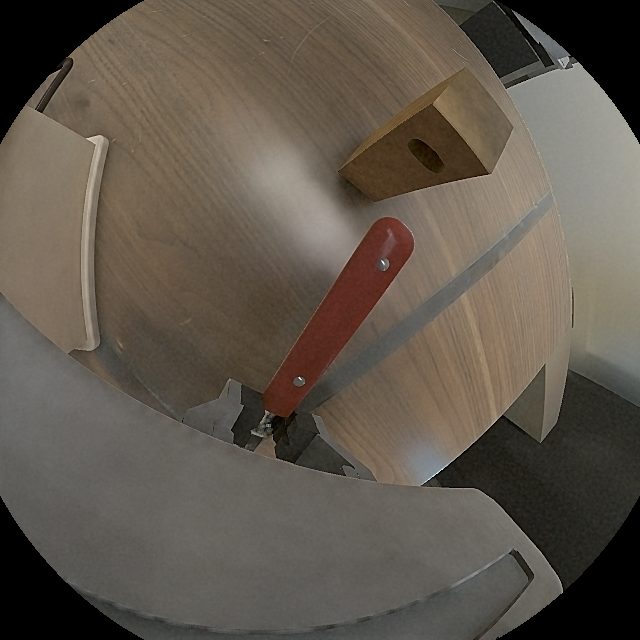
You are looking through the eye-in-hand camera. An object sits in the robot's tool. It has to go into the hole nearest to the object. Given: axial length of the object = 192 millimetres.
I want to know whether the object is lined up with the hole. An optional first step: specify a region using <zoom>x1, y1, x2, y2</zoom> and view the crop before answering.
<zoom>230, 30, 580, 380</zoom>
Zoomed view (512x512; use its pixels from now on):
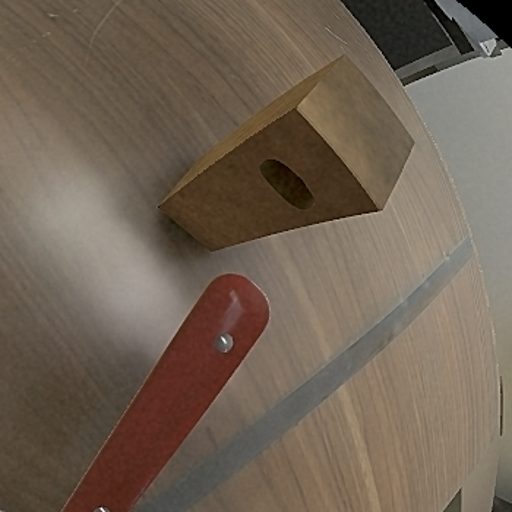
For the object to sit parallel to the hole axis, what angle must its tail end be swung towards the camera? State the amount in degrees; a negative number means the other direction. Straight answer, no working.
4
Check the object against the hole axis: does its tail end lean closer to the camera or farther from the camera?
farther
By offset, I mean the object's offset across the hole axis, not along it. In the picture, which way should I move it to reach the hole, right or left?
left
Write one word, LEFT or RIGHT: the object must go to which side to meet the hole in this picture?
LEFT
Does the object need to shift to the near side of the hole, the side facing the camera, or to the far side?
far
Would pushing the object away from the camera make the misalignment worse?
No
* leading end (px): (252,284)
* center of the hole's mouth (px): (287,184)
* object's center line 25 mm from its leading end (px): (194,369)
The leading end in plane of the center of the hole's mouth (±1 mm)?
no
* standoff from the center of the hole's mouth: 33 mm
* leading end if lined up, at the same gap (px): (226,269)
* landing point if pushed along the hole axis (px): (311,196)
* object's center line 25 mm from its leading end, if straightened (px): (194,368)
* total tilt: 4 degrees
